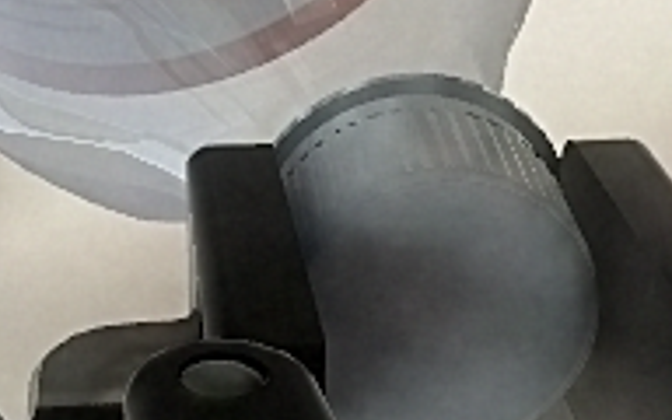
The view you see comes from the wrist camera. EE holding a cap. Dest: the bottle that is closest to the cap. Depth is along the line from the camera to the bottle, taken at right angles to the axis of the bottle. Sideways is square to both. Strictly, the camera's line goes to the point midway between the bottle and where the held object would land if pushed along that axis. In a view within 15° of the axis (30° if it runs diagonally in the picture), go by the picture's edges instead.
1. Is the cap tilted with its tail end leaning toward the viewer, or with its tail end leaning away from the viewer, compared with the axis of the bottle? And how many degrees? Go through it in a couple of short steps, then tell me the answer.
If it were straight, the cap would be seen about 53° from end-on
It's seen about 31° from end-on
Its tail end leans 53 - 31 = 22° toward the viewer, so its leading end points away from the viewer
Final answer: Toward, 22 degrees

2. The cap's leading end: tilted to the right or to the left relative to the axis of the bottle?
Right
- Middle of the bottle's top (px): [377, 172]
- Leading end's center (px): [405, 217]
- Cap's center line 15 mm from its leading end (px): [436, 313]
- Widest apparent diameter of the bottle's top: 274 px
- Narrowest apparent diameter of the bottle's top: 173 px
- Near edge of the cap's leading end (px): [339, 86]
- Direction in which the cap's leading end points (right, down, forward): [-0.04, -0.36, 0.93]
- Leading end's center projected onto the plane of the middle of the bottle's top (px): [379, 171]
